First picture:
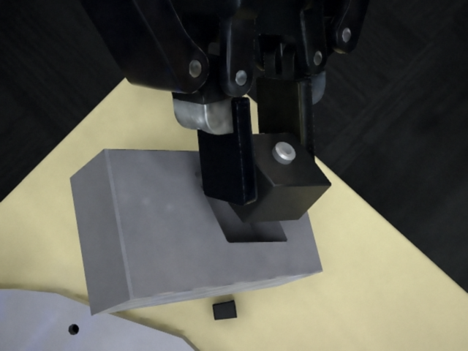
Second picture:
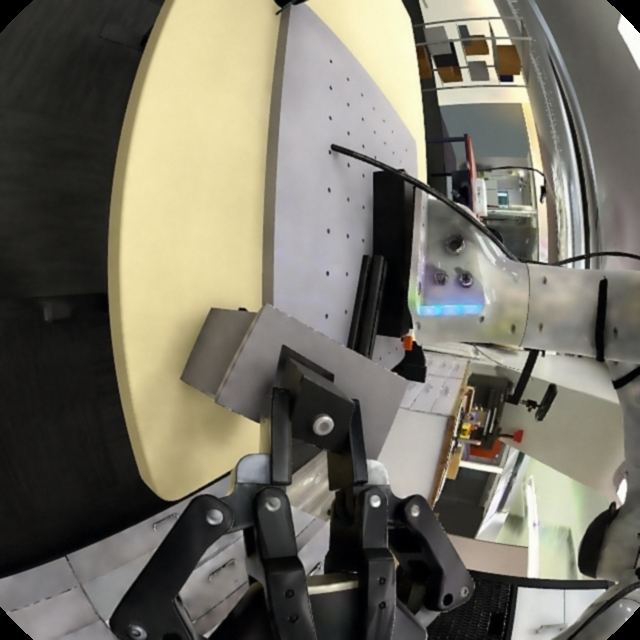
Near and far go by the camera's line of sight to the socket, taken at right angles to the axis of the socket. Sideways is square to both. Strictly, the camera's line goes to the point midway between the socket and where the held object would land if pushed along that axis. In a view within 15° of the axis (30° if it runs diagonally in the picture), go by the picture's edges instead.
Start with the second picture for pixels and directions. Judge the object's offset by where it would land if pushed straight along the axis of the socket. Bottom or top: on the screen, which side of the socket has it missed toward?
bottom
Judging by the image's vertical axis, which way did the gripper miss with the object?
Down
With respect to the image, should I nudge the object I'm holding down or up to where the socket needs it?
up
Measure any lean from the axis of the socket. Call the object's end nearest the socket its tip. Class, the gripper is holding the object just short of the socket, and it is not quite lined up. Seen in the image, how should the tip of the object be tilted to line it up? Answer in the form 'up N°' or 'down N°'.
down 15°
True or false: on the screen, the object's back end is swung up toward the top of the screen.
False
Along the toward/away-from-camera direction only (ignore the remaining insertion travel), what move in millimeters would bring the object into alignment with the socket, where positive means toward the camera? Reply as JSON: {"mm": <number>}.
{"mm": -1}
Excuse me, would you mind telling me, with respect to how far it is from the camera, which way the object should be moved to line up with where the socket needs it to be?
Farther from the camera
